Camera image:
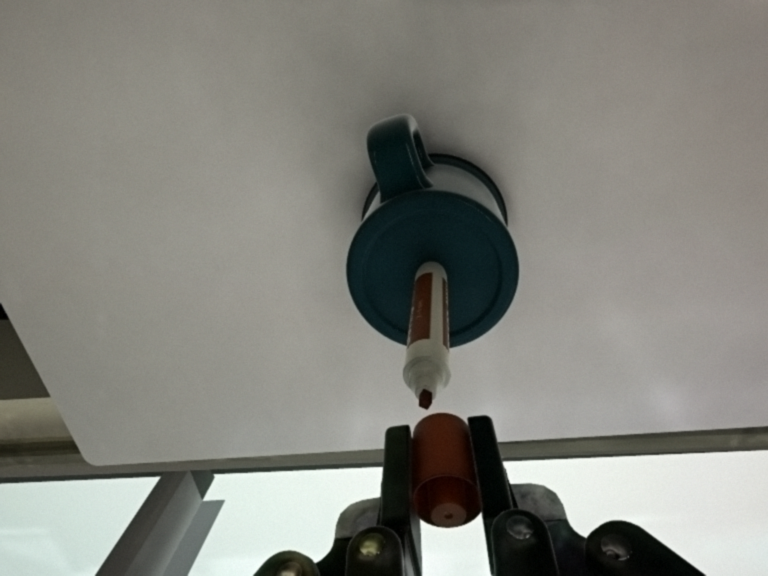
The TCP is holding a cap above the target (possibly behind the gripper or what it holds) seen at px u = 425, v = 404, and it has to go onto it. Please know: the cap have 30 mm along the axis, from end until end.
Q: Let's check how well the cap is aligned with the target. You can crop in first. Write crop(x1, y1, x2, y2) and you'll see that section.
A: crop(350, 380, 510, 540)
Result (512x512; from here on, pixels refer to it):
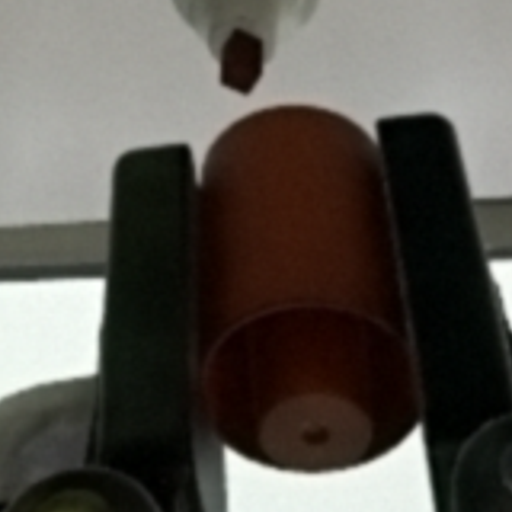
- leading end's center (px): [293, 179]
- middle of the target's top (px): [240, 79]
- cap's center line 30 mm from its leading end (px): [314, 431]
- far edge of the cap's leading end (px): [291, 252]
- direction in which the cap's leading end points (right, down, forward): [0.05, -0.40, 0.92]
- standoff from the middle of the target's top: 15.9 mm
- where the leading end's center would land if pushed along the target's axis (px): [293, 75]
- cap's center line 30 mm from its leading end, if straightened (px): [294, 436]
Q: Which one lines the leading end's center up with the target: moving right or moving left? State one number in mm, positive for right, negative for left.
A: -5.6
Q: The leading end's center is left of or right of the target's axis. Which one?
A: right
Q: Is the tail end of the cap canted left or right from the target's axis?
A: right
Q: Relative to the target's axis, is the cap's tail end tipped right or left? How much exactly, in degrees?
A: right, 3°
